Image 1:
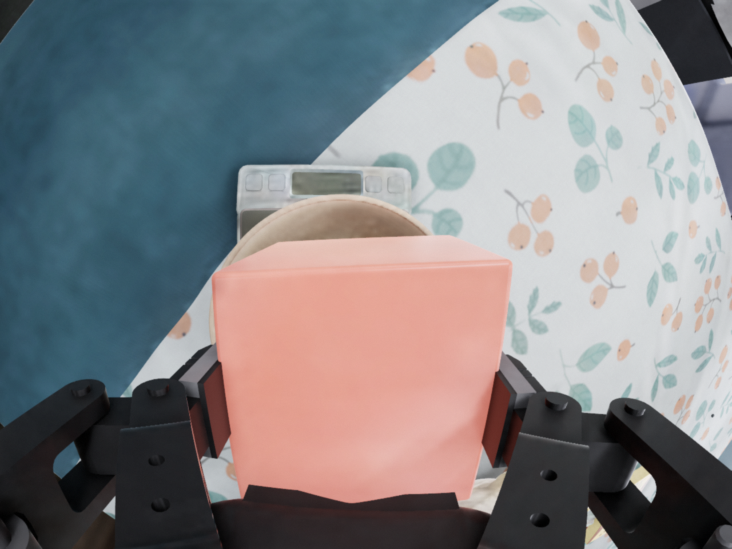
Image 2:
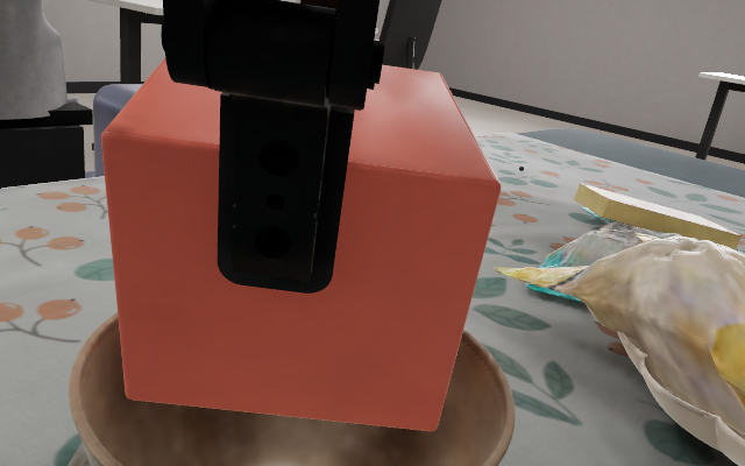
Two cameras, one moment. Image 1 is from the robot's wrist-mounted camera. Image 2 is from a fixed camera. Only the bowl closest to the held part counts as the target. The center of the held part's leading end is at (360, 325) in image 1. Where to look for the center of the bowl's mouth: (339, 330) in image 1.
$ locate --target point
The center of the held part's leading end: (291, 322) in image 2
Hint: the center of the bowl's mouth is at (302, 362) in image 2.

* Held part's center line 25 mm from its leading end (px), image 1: (359, 348)
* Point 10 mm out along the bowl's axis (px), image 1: (342, 338)
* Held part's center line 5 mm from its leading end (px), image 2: (292, 308)
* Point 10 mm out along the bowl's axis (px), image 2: (306, 330)
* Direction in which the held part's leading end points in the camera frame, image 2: [-0.13, 0.85, 0.50]
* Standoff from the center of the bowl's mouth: 0.76 cm
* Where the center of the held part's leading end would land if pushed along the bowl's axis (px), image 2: (288, 345)
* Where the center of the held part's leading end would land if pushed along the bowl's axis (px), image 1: (358, 320)
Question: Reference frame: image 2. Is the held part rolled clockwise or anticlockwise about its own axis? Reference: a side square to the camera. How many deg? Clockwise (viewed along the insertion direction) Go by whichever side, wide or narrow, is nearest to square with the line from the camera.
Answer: 4.3° clockwise
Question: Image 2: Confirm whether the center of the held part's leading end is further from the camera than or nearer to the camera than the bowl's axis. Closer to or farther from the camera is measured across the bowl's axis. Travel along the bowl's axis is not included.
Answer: Further
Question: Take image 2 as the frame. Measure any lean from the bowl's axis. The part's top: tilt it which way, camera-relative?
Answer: Away from the camera.
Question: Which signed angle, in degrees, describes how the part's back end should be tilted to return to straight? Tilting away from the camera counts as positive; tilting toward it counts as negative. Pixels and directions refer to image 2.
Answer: +9.9°
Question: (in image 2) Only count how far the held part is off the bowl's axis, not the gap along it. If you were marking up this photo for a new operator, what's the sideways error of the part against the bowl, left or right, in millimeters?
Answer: Left, 4.4 mm
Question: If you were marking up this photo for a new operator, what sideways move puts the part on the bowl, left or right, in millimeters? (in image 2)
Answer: Right, 4.4 mm
